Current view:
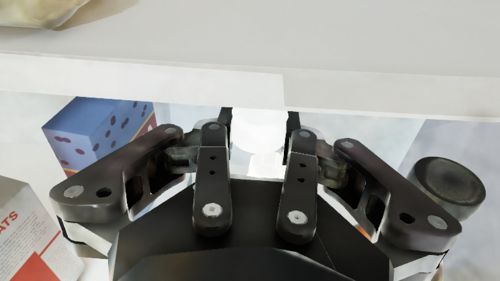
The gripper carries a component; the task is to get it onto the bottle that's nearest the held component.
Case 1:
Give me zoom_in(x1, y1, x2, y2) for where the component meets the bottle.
zoom_in(190, 80, 310, 200)
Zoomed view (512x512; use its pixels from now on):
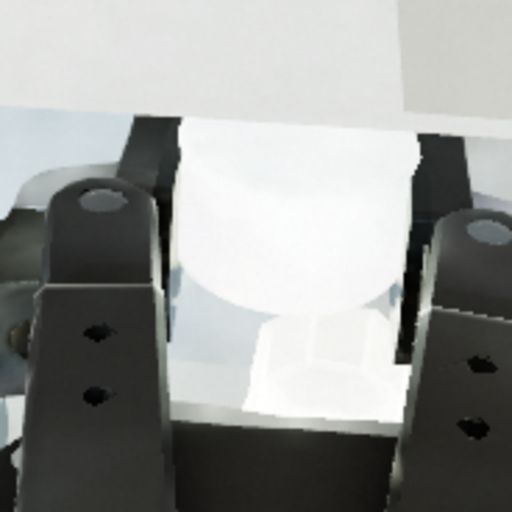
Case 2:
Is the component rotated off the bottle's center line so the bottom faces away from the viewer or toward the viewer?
toward
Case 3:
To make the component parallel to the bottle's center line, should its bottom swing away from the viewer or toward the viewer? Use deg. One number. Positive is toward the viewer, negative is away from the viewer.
-6
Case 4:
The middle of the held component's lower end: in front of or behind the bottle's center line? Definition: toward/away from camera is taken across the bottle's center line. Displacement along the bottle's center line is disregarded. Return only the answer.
in front
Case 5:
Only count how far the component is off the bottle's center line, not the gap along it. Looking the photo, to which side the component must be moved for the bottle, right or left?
Right
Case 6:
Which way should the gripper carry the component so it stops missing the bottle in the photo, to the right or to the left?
It should carry it to the right.
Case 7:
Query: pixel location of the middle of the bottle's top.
[336, 359]
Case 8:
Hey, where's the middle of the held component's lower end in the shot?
[289, 243]
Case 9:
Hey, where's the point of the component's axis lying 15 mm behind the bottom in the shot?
[298, 145]
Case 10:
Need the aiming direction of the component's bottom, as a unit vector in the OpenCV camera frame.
[-0.07, 0.81, 0.59]
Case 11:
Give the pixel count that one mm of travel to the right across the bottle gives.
6.9
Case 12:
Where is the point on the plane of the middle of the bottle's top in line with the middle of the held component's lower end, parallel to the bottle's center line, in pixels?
[276, 367]
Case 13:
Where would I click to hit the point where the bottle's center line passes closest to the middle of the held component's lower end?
[354, 236]
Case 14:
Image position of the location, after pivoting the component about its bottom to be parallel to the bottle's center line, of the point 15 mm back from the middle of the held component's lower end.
[298, 152]
